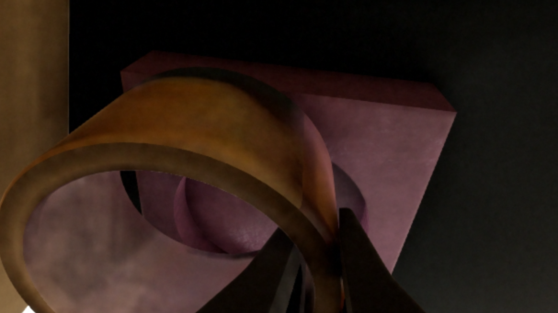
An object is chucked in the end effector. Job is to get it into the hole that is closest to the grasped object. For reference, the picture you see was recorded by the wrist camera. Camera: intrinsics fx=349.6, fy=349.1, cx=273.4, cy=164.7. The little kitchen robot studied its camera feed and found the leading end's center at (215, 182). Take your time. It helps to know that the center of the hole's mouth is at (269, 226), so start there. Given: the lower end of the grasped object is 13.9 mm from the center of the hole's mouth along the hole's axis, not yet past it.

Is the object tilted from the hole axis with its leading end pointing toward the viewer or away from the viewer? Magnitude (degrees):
1 degree away
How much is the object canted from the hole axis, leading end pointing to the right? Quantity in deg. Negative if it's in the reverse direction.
-1
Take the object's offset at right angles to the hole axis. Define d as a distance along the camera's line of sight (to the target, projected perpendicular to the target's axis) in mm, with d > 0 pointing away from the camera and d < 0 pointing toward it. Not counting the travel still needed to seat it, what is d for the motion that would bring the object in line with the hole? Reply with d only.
26.6
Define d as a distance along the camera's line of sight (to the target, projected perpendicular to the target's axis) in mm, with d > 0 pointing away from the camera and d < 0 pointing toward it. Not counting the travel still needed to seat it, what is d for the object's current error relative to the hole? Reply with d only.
-26.6
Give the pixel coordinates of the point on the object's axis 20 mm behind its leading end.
(200, 218)
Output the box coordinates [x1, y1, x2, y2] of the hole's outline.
[173, 141, 369, 290]
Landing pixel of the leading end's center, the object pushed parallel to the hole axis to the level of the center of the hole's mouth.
(223, 162)
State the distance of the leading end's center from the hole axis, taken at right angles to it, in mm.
36.5
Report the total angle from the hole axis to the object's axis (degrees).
1
